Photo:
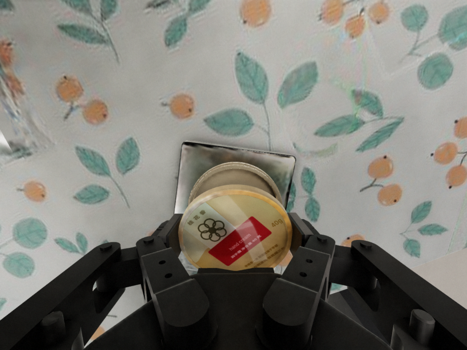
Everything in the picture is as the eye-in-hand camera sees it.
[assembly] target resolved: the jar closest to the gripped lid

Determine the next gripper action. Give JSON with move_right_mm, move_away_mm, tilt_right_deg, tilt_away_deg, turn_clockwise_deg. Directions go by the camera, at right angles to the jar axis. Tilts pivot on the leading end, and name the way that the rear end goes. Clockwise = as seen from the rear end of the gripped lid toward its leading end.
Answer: {"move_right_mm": 0.6, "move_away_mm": -9.0, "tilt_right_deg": 1, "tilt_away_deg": -15, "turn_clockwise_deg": 0}
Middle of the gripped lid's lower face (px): (235, 232)
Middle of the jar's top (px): (235, 212)
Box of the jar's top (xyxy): [187, 165, 283, 257]
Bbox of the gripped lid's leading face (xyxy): [180, 184, 290, 272]
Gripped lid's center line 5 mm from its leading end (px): (235, 238)
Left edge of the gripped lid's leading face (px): (180, 234)
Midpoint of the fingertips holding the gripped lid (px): (235, 224)
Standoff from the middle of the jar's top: 14.4 mm
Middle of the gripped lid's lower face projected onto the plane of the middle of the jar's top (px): (235, 224)
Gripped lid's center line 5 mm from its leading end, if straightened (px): (235, 236)
